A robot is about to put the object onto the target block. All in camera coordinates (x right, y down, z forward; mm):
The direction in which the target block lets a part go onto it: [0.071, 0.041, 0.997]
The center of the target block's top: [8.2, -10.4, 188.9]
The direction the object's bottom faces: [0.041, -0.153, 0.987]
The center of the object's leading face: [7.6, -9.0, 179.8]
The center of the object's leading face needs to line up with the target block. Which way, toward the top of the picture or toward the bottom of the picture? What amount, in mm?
1.8 mm up
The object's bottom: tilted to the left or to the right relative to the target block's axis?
Left
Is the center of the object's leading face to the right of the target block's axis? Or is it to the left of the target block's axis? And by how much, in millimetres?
0.1 mm right
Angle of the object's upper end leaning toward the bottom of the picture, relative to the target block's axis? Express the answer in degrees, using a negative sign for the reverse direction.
+11
